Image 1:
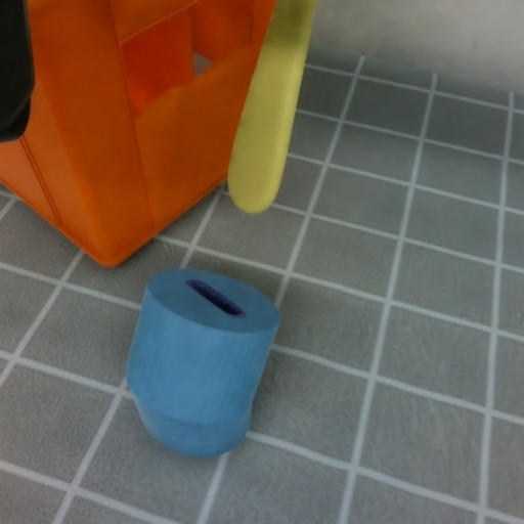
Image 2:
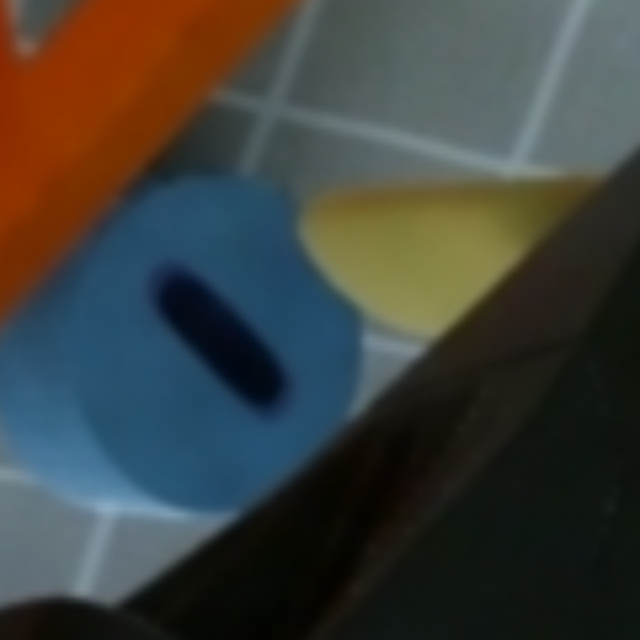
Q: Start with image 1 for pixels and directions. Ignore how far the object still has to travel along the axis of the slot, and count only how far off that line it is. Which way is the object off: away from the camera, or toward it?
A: away

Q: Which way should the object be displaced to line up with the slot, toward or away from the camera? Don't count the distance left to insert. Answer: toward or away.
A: toward

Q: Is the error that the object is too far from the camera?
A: Yes

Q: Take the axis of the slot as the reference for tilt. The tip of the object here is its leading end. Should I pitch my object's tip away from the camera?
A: No.

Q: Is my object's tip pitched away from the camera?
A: Yes.

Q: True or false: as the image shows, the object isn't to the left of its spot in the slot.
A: True

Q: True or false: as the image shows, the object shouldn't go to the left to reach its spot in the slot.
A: False

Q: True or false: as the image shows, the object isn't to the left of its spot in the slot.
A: True

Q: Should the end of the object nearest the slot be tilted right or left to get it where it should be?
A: left
